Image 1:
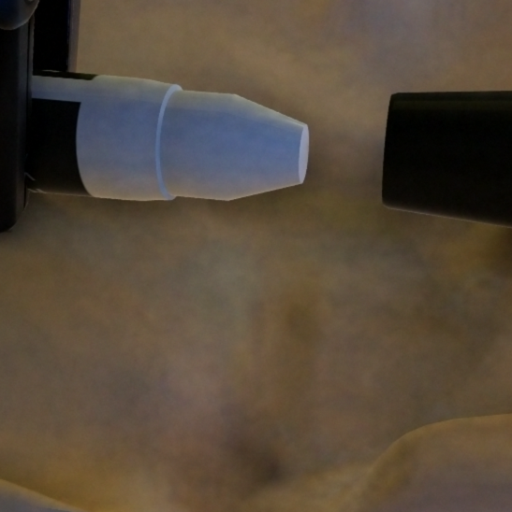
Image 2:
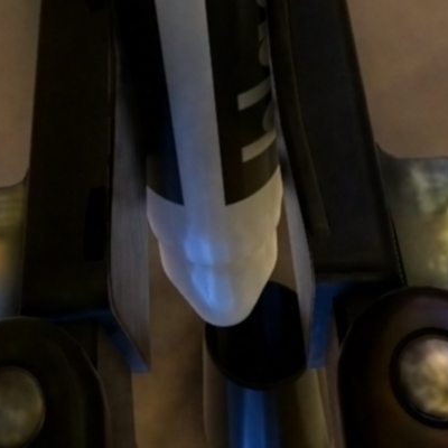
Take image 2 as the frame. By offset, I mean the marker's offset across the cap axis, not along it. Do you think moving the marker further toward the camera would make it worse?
Yes

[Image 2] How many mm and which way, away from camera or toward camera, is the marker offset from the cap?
1.9 mm toward the camera.

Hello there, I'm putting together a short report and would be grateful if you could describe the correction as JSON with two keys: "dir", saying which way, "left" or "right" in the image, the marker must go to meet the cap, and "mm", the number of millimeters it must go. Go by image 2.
{"dir": "right", "mm": 4.5}

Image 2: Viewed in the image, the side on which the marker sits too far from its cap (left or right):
Left

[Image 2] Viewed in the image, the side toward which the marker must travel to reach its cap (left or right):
Right
